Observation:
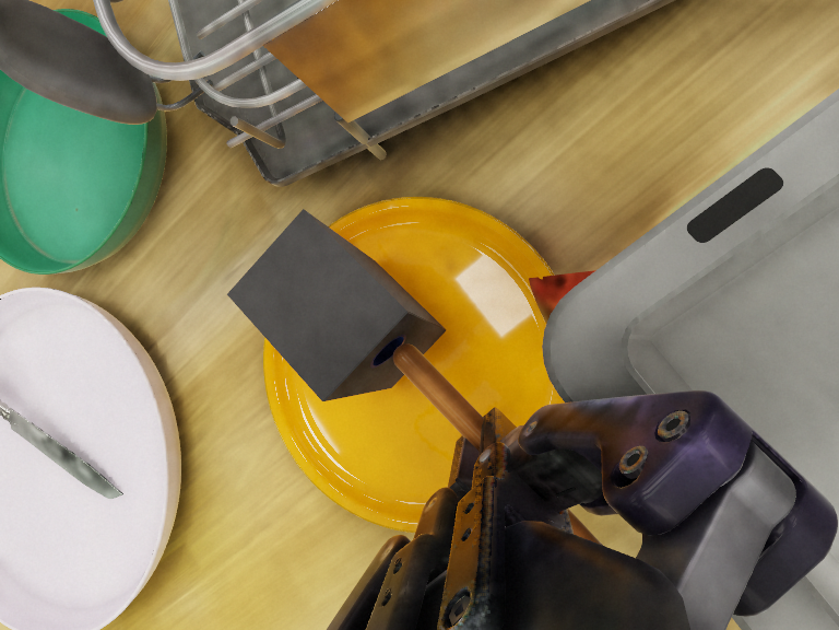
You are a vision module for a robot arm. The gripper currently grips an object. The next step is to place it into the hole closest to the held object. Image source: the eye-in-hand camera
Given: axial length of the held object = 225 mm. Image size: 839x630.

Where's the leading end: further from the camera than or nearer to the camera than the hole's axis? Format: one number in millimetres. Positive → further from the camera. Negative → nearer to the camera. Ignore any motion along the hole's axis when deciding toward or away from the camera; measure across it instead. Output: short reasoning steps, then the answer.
Leading end at (397, 347), hole at (388, 351)
Gap along the axis ≈ 2.4 mm
Pushed straight in, it lands at (392, 343)
Its miss has a component of 2.9 px nearer to the camera
Scale that way ≈ 0.57 px/mm
Offset = 2.9 / 0.57 = 5.1 mm
=> -5.1
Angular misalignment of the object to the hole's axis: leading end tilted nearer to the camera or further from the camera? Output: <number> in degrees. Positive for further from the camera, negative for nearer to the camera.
-8
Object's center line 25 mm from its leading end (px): (442, 394)
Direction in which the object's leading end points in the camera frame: [-0.70, -0.71, 0.10]
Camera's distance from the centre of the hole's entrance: 17.6 cm
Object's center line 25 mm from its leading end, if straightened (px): (443, 394)
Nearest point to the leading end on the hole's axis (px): (392, 355)
